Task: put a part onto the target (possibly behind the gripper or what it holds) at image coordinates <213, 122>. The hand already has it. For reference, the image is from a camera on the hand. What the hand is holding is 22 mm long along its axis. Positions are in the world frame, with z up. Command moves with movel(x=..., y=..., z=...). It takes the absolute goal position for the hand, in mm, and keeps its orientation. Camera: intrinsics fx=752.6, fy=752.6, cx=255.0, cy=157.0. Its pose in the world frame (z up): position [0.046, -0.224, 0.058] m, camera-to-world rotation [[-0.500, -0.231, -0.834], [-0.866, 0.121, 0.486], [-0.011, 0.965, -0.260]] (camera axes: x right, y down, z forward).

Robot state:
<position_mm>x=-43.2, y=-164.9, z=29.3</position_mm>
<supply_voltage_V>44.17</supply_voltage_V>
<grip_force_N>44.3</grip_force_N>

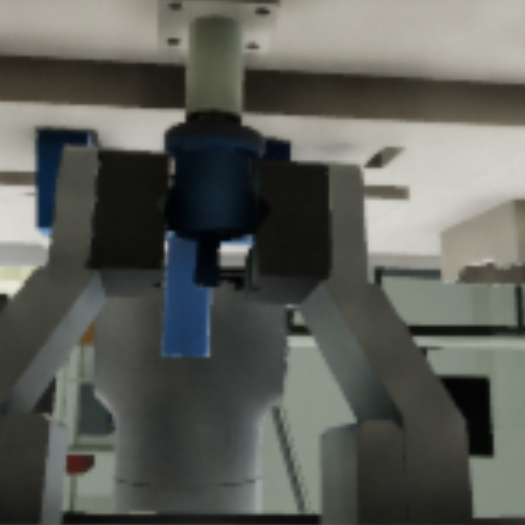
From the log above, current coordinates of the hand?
x=-43.2, y=-164.9, z=29.3
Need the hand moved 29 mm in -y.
movel(x=-43.2, y=-193.9, z=29.3)
